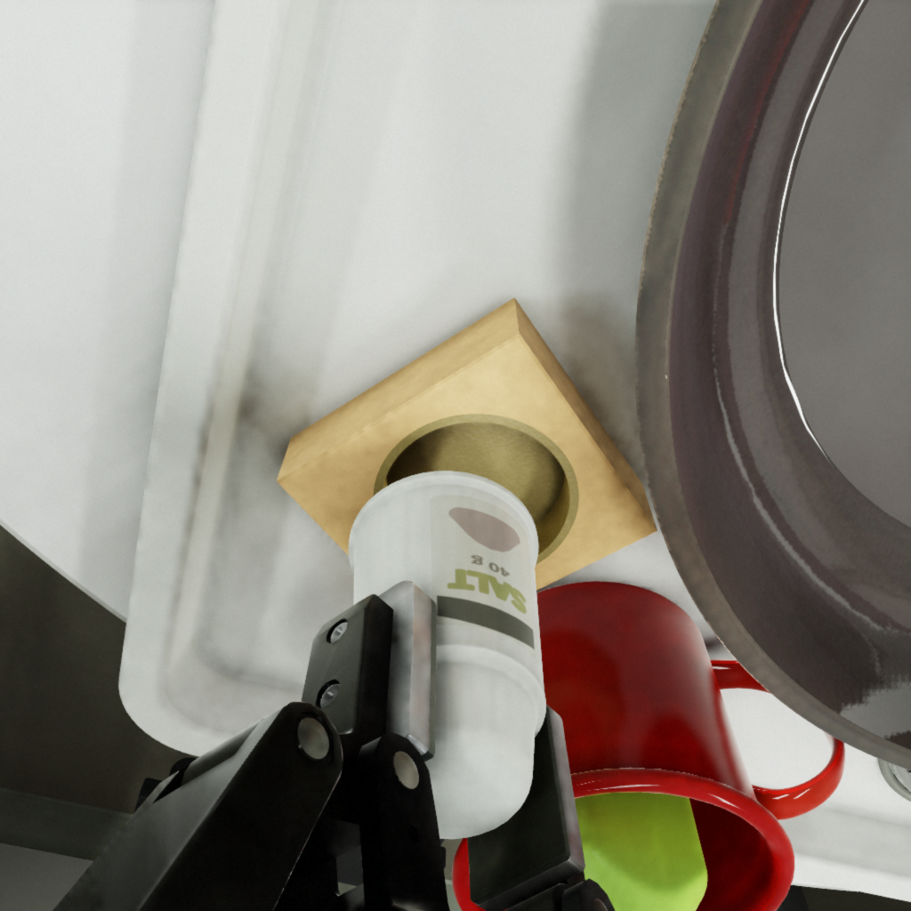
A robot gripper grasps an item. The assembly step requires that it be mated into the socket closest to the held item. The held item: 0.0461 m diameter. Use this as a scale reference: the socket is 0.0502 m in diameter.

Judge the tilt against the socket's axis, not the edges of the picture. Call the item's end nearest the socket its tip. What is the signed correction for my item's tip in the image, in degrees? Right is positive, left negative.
2.5°
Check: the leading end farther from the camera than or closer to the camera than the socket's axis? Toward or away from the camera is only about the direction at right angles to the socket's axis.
Closer
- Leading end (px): (443, 546)
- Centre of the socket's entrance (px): (475, 502)
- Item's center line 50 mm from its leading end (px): (449, 711)
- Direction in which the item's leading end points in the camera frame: [-0.03, -0.55, 0.84]
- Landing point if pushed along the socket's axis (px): (445, 496)
